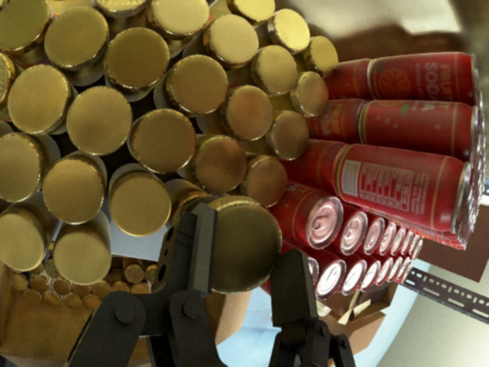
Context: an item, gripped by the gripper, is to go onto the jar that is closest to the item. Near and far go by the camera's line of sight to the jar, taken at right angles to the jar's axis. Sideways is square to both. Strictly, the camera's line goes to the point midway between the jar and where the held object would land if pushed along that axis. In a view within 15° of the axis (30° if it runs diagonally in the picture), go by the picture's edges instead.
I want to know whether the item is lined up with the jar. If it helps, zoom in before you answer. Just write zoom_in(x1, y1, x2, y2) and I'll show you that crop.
zoom_in(60, 110, 310, 360)
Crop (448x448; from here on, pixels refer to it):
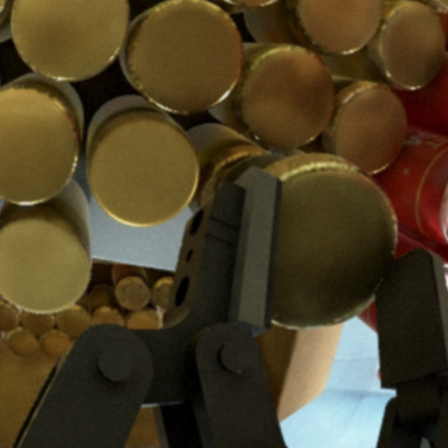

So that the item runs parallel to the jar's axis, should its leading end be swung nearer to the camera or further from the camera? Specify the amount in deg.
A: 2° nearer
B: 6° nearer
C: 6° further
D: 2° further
B

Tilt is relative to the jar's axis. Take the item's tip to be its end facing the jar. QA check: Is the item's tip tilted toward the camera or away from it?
The tip is tilted 6° away from the camera.

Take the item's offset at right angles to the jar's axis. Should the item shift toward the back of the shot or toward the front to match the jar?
Toward the back

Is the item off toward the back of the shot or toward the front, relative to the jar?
Toward the front

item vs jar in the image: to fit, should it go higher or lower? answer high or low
low

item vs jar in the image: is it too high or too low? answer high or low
high
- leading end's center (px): (307, 239)
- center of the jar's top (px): (343, 273)
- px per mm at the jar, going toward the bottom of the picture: 2.9
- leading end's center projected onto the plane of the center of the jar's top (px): (296, 230)
